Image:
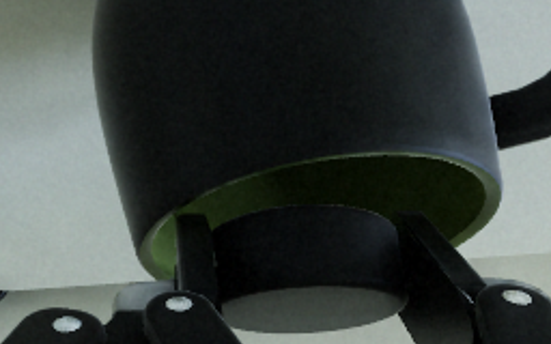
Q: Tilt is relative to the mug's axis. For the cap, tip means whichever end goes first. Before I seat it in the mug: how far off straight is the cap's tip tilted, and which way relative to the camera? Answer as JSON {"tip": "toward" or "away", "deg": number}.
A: {"tip": "toward", "deg": 2}
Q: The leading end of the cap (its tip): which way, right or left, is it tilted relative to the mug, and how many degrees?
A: Right, 6°
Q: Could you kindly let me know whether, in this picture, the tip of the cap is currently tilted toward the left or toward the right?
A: The tip is tilted toward the right.
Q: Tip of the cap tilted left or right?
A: Right
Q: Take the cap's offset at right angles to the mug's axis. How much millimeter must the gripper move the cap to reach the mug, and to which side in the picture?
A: 3.8 mm to the right
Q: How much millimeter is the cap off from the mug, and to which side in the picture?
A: 3.8 mm to the left
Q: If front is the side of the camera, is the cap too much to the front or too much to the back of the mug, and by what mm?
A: Too much to the front, 17.9 mm.
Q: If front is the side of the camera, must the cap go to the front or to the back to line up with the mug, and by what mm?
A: To the back, 17.9 mm.
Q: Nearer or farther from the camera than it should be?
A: nearer
